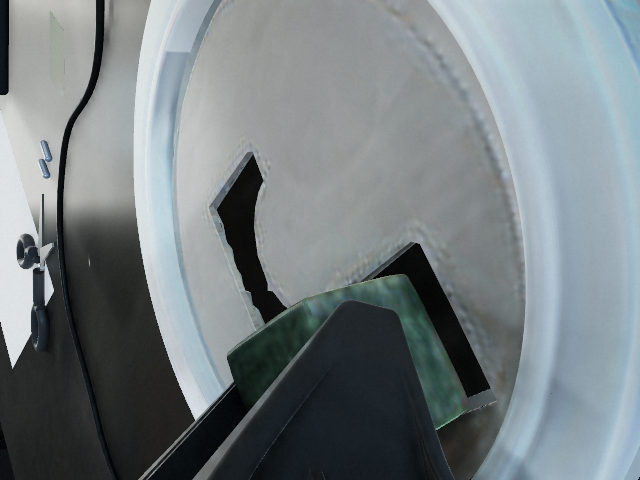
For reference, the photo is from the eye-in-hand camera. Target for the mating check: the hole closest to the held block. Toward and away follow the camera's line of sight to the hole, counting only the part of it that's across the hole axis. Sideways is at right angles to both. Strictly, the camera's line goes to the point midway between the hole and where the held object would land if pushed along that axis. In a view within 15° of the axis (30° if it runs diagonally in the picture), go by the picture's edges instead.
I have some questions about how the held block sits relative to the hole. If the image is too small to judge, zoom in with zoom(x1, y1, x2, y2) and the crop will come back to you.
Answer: zoom(240, 140, 580, 480)
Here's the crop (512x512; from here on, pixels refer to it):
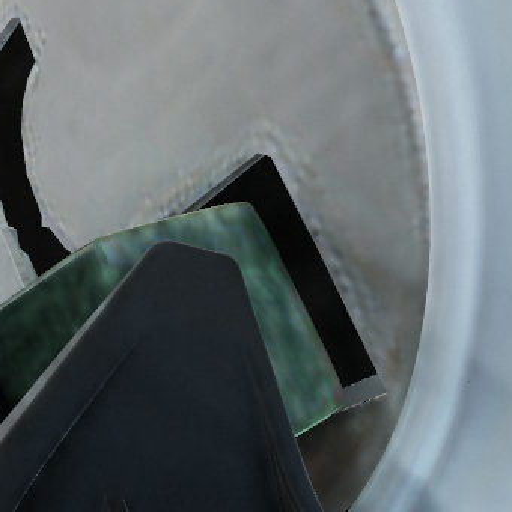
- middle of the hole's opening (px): [241, 311]
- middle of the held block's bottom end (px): [227, 332]
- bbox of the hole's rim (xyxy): [130, 145, 392, 455]
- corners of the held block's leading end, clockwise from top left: [125, 275], [254, 194], [356, 402], [203, 456]
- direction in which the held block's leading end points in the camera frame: [0.71, -0.11, 0.70]
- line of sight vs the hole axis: 48°
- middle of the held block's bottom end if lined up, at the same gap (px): [231, 315]
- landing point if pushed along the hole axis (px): [237, 327]
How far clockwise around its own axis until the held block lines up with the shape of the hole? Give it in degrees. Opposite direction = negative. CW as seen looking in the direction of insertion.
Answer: -1
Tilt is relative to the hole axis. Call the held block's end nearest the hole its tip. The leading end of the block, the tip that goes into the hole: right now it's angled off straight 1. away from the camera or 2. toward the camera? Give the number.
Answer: 1
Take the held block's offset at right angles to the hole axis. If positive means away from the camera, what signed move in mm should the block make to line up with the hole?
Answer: -2.1 mm
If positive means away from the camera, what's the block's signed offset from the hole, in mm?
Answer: +2.1 mm
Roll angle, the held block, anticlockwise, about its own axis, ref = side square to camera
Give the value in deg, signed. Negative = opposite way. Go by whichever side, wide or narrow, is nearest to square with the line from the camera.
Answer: 3
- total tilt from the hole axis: 7°
